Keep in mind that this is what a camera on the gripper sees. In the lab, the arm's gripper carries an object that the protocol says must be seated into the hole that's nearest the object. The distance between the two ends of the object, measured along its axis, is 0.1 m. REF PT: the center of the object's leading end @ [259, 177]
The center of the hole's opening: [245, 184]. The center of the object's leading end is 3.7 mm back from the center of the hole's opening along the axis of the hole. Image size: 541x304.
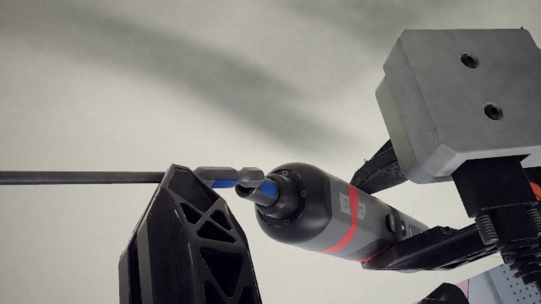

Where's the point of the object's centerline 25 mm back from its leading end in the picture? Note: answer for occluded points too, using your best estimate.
[201, 177]
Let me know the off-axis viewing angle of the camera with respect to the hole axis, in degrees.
38
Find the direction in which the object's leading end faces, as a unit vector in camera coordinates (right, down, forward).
[0.73, 0.03, 0.68]
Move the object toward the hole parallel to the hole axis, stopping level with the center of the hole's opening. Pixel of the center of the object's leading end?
[265, 179]
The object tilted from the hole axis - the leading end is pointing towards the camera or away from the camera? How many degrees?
9° towards
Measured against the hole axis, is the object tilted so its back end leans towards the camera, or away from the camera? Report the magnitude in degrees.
9° away
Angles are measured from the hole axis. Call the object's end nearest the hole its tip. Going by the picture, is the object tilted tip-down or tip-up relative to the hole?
tip-up
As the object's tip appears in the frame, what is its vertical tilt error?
Tip tilted up
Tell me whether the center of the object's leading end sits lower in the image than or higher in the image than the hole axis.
higher
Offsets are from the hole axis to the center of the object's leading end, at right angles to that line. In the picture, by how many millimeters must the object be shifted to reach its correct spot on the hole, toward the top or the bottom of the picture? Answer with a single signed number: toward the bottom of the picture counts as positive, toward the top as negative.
+4.2 mm
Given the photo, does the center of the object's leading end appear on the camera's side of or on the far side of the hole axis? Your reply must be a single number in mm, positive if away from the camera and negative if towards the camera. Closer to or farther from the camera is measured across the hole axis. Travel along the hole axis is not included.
-7.6
